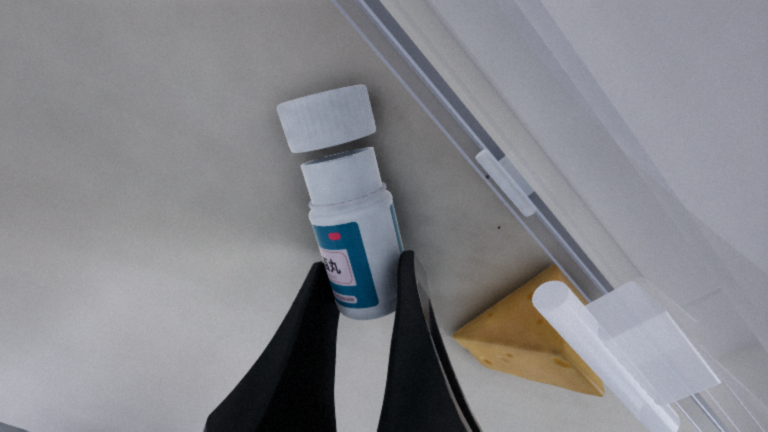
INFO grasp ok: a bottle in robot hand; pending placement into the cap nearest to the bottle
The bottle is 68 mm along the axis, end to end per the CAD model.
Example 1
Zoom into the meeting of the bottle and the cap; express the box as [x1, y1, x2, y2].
[190, 30, 470, 310]
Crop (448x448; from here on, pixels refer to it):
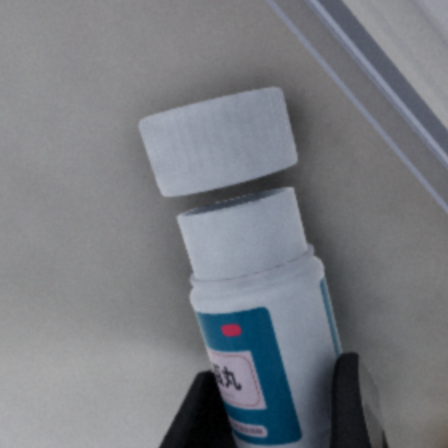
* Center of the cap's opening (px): [230, 177]
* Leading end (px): [235, 201]
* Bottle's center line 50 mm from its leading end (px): [282, 373]
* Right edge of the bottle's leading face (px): [292, 187]
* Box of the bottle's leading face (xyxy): [176, 187, 293, 217]
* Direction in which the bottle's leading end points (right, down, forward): [-0.22, -0.93, -0.29]
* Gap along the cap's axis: 0.006 m
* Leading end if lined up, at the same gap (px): [237, 200]

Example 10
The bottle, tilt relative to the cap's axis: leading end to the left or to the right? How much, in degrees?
Right, 1 deg

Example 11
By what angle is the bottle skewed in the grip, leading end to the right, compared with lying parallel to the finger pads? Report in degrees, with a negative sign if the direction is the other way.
2

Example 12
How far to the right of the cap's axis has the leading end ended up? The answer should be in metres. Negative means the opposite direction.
0.000

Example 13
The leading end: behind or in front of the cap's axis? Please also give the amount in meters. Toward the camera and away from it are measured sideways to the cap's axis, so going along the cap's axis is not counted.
Can't tell exactly from this view: probably between 0.013 m in front and 0.005 m behind. I'd look again from closer, or from another side.

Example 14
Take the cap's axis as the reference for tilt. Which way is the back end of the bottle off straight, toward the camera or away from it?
Toward the camera, by 4°.

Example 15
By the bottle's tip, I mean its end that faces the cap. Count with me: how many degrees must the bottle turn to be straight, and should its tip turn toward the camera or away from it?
4 degrees, toward the camera.
